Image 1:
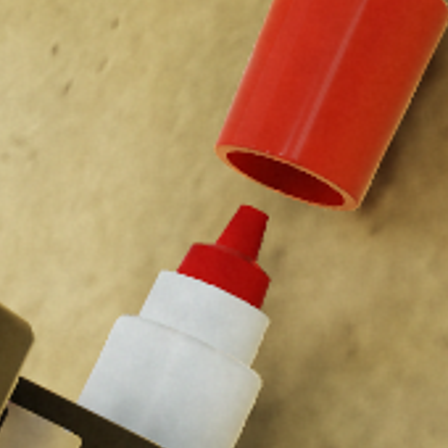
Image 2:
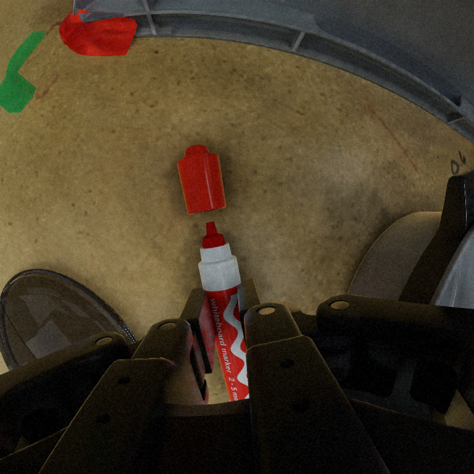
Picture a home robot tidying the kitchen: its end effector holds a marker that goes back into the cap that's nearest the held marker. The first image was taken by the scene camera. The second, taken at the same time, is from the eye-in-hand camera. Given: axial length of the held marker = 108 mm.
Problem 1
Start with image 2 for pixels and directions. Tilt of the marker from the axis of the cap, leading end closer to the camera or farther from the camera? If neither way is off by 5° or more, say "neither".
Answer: neither
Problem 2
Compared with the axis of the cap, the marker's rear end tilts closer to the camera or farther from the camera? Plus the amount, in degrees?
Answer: closer, 1°
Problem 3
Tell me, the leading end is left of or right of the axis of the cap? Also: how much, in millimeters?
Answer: 0 mm
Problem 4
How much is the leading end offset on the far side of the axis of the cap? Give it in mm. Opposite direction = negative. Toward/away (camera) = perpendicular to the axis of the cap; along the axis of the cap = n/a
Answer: -2
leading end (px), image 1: (254, 211)
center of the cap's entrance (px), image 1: (285, 178)
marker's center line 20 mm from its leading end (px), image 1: (174, 383)
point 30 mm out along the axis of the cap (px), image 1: (171, 437)
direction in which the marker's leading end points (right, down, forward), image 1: [0.43, -0.90, 0.08]
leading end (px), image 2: (209, 222)
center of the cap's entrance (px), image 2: (207, 210)
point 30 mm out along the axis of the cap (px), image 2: (220, 278)
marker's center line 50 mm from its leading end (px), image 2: (231, 331)
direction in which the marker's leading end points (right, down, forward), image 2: [-0.17, -0.98, -0.09]
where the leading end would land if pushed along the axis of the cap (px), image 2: (207, 210)
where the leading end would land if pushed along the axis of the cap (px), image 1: (272, 169)
